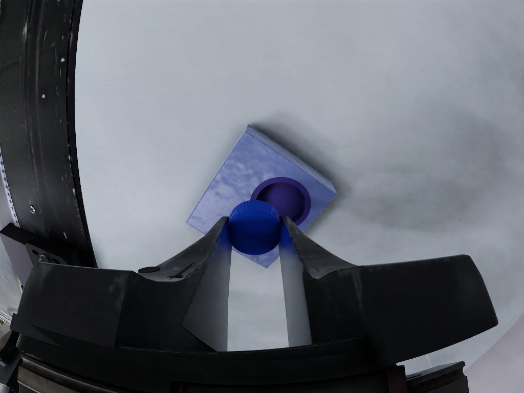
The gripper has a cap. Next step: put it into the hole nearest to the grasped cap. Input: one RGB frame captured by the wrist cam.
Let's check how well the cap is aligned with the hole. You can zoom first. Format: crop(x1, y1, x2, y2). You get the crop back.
crop(190, 130, 360, 300)
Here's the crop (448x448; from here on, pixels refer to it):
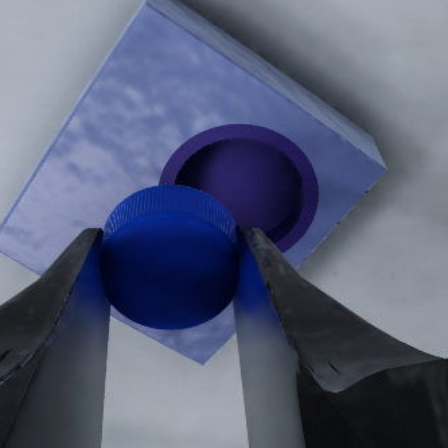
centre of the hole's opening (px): (238, 198)
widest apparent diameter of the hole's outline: 132 px
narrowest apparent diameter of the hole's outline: 115 px
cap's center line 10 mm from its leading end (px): (169, 271)
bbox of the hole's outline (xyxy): [172, 138, 303, 253]
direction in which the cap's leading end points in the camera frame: [-0.01, -0.45, 0.89]
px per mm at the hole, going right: 4.0
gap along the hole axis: 23.2 mm
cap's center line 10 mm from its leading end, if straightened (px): (167, 271)
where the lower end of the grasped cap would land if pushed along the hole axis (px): (176, 195)
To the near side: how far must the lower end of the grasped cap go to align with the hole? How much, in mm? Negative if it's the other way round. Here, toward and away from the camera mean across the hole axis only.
-0.4
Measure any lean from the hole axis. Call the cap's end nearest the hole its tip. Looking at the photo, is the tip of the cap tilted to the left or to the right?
To the left.
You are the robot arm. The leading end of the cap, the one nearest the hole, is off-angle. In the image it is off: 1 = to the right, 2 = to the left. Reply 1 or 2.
2
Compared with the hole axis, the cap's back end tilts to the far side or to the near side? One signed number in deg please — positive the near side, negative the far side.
0
